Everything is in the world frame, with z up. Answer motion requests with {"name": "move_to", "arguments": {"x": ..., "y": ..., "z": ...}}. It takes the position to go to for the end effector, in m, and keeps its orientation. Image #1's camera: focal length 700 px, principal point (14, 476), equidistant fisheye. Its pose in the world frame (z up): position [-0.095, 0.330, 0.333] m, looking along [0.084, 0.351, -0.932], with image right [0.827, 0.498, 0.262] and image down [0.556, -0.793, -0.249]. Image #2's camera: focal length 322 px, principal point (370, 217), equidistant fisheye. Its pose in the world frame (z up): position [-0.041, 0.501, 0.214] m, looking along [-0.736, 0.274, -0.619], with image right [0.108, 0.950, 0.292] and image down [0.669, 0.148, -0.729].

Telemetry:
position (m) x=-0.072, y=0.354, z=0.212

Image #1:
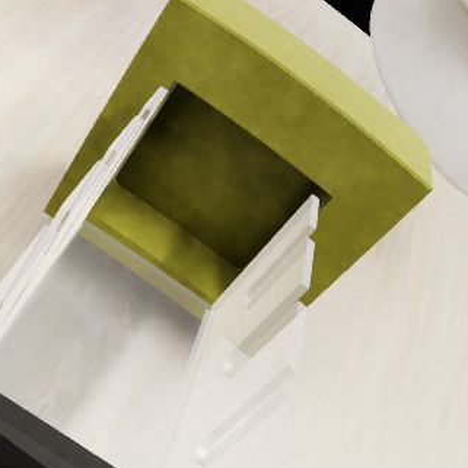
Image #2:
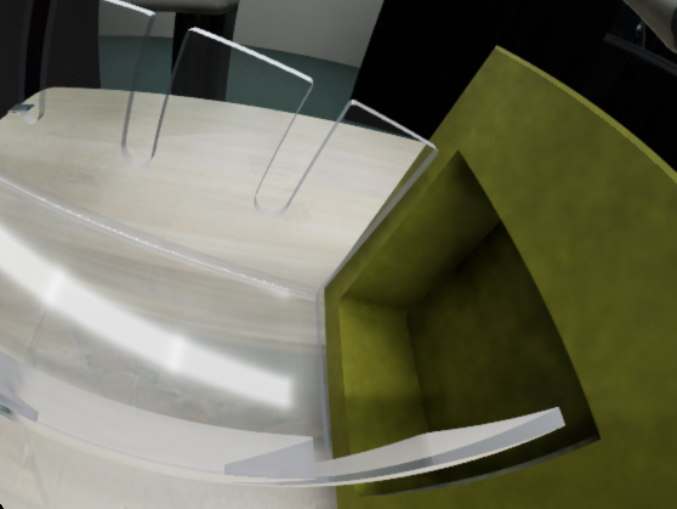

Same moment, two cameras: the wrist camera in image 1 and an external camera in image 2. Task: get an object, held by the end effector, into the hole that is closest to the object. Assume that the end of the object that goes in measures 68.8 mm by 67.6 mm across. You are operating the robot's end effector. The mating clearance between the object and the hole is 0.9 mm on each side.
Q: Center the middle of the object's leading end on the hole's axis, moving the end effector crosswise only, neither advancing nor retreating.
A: {"name": "move_to", "arguments": {"x": -0.069, "y": 0.354, "z": 0.214}}
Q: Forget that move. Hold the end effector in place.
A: {"name": "move_to", "arguments": {"x": -0.072, "y": 0.354, "z": 0.212}}
